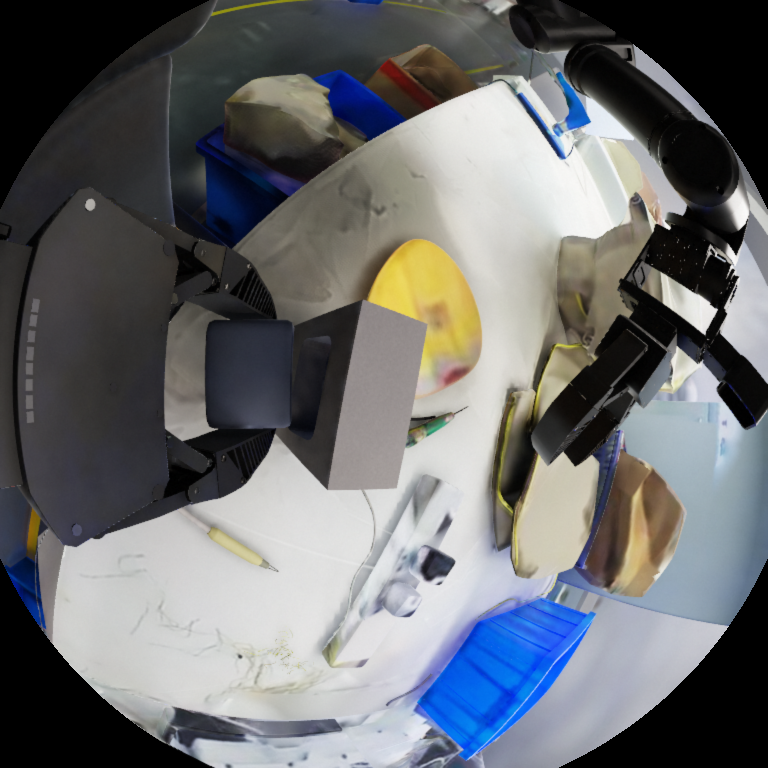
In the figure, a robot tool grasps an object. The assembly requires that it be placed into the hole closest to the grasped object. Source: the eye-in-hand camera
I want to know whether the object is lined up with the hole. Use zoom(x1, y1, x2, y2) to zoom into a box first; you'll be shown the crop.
zoom(150, 280, 410, 540)
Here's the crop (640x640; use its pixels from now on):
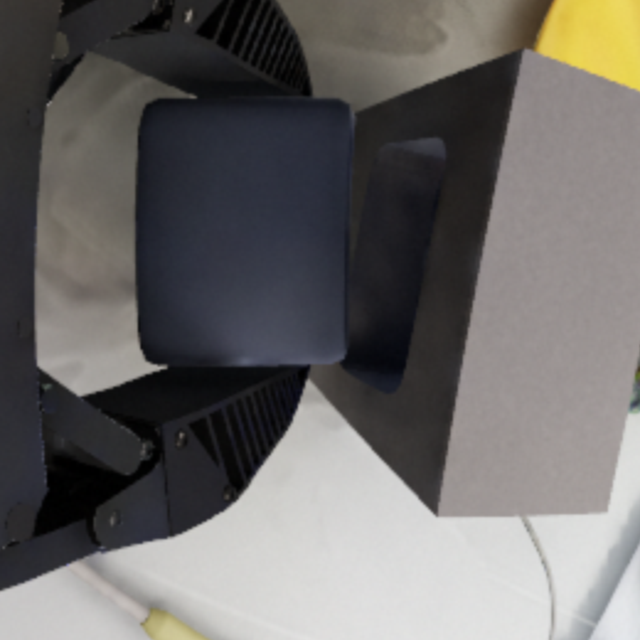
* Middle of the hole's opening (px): (384, 261)
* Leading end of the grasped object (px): (345, 232)
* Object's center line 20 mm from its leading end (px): (266, 230)
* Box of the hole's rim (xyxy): [339, 138, 445, 393]
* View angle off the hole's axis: 72°
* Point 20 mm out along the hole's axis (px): (309, 248)
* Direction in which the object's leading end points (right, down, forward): [0.93, 0.01, 0.36]
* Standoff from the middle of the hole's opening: 11.8 mm
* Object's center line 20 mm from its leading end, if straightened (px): (268, 217)
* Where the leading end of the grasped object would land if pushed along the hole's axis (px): (388, 240)
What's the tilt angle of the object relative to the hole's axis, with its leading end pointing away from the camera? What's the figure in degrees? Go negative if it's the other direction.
-12
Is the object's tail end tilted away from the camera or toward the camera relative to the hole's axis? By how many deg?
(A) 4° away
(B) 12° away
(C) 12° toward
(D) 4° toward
B
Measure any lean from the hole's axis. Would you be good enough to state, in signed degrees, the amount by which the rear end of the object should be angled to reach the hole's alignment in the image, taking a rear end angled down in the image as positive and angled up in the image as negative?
-9°
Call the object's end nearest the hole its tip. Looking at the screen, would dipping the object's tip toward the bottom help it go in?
Yes
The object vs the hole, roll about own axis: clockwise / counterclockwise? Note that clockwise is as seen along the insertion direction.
Clockwise
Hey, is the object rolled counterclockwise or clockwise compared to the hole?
Clockwise
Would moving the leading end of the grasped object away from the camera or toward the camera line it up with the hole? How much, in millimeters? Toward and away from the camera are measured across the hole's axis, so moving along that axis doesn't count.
0.2 mm away
